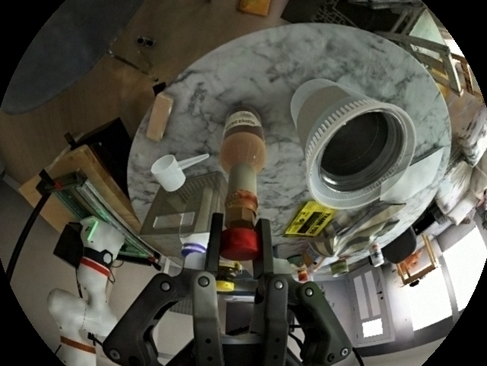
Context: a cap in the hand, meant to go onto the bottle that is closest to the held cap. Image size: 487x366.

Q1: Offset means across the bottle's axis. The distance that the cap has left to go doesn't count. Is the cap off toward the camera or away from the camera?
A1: toward the camera

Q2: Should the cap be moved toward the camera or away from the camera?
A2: away from the camera

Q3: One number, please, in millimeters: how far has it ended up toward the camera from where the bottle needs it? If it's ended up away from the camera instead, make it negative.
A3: +2.7 mm
